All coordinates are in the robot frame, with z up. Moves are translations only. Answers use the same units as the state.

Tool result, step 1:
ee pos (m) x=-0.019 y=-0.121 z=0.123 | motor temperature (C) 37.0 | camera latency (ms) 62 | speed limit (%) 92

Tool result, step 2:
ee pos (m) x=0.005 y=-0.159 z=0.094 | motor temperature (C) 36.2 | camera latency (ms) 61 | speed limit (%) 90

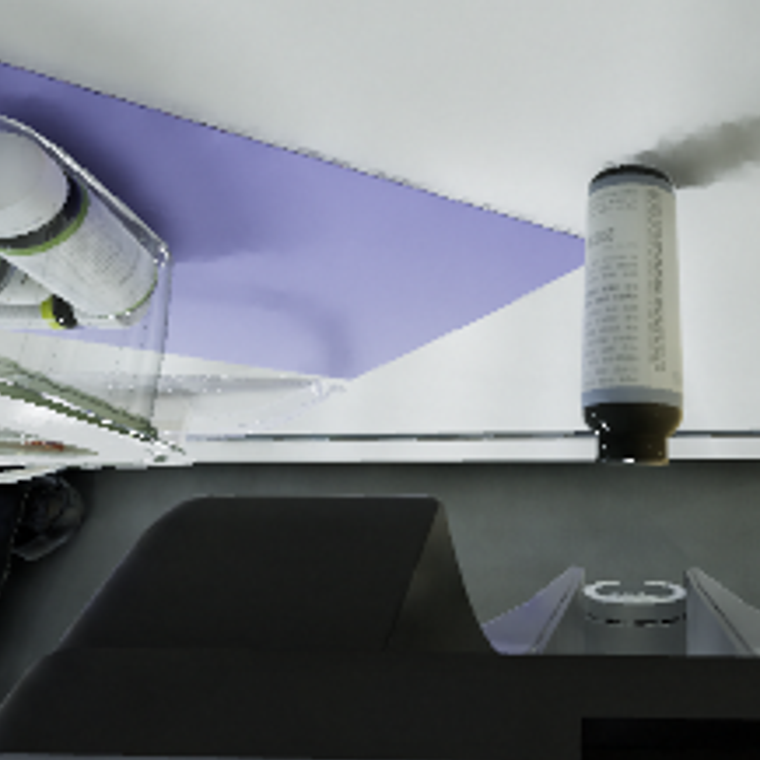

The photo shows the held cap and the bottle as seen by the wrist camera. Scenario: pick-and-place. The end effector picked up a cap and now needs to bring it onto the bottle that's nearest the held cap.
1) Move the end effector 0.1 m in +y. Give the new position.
x=0.005 y=-0.059 z=0.094
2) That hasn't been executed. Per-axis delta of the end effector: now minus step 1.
x=0.024 y=-0.038 z=-0.029
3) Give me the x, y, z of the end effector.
x=0.005 y=-0.159 z=0.094
